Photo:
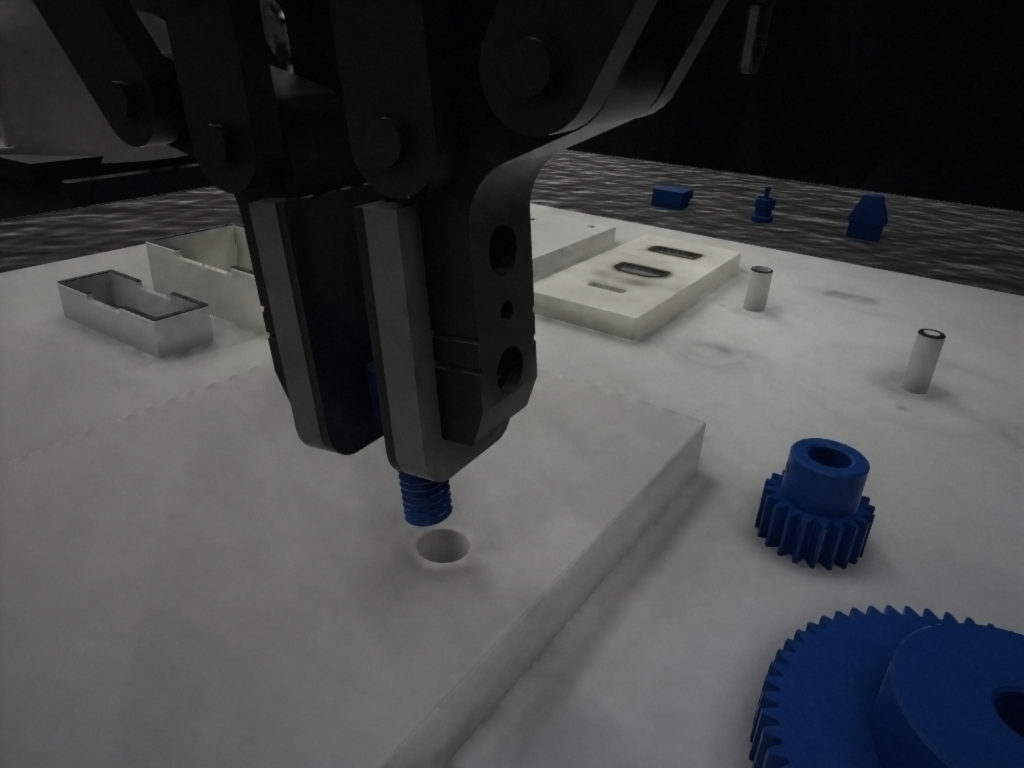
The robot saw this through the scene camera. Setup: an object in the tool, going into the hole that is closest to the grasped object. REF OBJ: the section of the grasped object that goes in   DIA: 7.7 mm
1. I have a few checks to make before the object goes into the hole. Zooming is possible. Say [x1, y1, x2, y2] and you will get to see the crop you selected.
[350, 400, 560, 610]
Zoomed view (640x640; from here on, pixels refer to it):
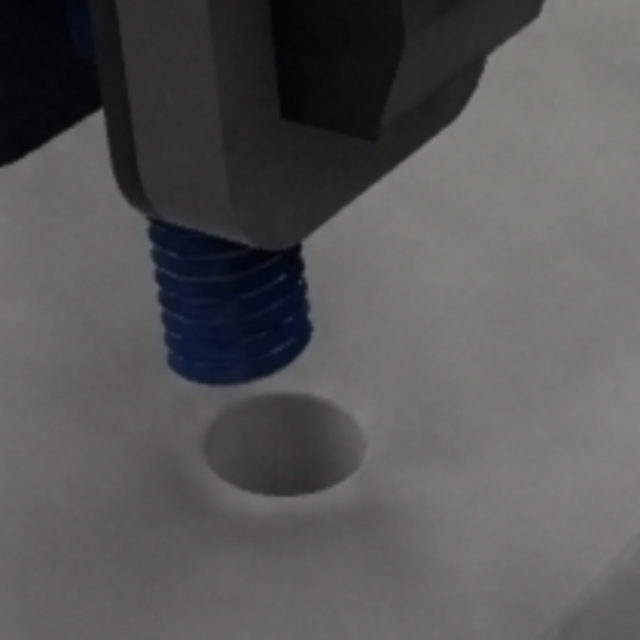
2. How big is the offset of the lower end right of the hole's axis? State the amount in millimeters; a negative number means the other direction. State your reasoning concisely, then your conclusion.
Lower end at (240, 349), hole at (285, 440)
Gap along the axis ≈ 9.3 mm
Pushed straight in, it lands at (240, 489)
Its miss has a component of 44.6 px left
Scale that way ≈ 18.06 px/mm
Offset = 44.6 / 18.06 = 2.5 mm
So: -2.5
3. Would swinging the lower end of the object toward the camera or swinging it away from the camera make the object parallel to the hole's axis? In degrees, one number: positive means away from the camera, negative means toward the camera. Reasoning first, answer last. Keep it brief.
Lower end at (240, 349)
10 mm back along its center line: (217, 181)
If it were straight, that would be at (240, 188)
The difference has a component of 8.6 px away from the camera
At about 10.37 px/mm, that's 8.6 / 10.37 = 0.8 mm
Its top leans asin(0.8 / 10) = 5° that way, so its lower end points toward the camera
So: +5
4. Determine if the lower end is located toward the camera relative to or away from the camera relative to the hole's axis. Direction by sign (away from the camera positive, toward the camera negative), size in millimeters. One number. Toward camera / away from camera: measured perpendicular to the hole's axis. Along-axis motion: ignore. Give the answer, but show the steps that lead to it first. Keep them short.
Lower end at (240, 349), hole at (285, 440)
Gap along the axis ≈ 9.3 mm
Pushed straight in, it lands at (240, 489)
Its miss has a component of 48.1 px toward the camera
Scale that way ≈ 11.55 px/mm
Offset = 48.1 / 11.55 = 4.2 mm
So: -4.2
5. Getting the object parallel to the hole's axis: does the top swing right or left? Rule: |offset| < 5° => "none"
Right
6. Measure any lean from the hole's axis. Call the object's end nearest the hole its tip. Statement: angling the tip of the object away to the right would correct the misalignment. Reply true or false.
false
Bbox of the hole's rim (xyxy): [206, 391, 365, 492]
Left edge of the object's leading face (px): (166, 358)
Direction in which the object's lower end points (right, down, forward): [0.08, 0.93, 0.37]
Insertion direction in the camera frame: [-0.05, 0.90, 0.43]
